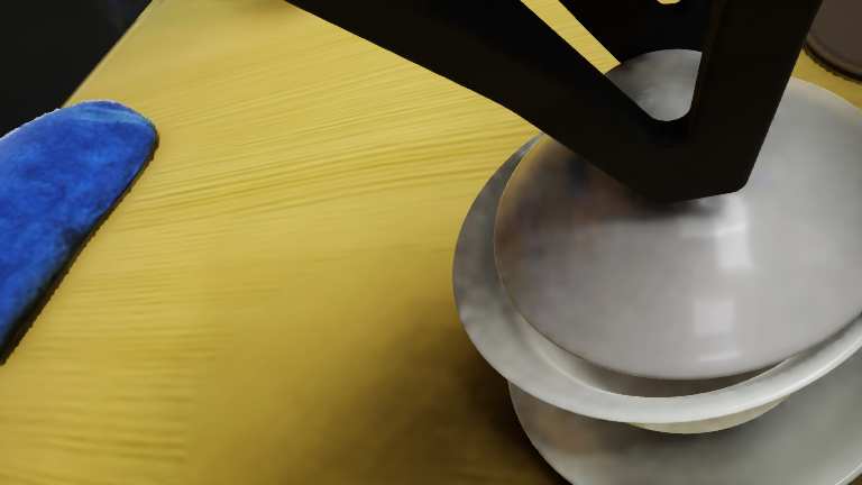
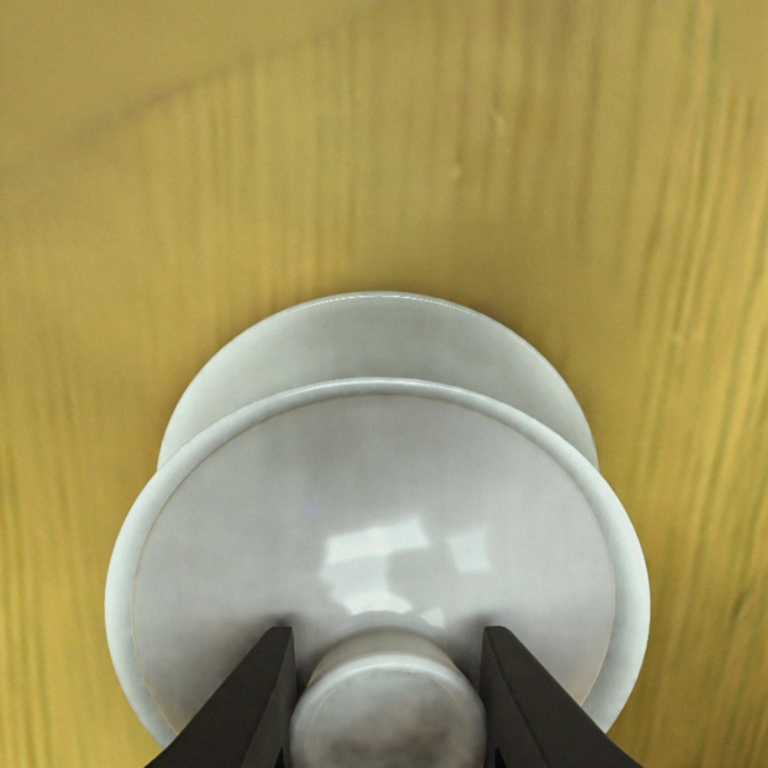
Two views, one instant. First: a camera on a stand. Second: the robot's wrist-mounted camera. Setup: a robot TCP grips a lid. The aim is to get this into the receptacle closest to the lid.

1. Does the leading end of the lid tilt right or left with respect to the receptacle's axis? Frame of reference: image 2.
left
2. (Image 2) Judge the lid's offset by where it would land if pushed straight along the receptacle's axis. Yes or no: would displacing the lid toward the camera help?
No
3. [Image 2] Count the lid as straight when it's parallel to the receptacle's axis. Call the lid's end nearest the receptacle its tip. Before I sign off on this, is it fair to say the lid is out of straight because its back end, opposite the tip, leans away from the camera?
No
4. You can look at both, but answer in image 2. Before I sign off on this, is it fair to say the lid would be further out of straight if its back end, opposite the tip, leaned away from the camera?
No
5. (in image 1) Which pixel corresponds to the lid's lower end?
[676, 206]
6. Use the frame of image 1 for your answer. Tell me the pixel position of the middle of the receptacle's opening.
[650, 219]
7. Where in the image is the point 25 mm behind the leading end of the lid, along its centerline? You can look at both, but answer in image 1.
[657, 115]
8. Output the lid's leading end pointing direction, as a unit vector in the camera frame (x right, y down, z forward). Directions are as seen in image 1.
[0.40, 0.58, 0.71]
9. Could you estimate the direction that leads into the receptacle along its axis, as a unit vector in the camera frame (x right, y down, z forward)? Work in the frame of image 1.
[0.41, 0.62, 0.66]
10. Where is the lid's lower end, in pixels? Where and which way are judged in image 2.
[376, 616]
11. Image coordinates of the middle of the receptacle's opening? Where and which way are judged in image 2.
[376, 633]
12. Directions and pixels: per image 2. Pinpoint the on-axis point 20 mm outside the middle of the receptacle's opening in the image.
[376, 721]
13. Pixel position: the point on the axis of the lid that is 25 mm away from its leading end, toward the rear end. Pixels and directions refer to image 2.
[387, 726]
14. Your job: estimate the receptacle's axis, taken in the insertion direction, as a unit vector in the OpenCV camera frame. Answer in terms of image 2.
[-0.01, -0.34, 0.94]
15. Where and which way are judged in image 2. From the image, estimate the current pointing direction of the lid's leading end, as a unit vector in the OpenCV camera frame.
[-0.06, -0.31, 0.95]
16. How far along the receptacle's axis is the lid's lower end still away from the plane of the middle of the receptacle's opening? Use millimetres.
3.1 mm
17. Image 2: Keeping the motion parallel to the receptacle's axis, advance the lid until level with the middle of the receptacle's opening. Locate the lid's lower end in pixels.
[376, 604]
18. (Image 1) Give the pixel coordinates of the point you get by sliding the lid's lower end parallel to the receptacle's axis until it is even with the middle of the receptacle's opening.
[678, 217]
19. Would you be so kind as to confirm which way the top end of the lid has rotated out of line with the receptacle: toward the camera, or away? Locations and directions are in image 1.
Toward
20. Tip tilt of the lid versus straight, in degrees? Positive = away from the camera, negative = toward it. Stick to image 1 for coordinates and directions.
+3°
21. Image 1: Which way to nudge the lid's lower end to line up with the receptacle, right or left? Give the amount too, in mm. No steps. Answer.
left, 5.3 mm
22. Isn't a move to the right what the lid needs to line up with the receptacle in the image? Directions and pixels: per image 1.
No
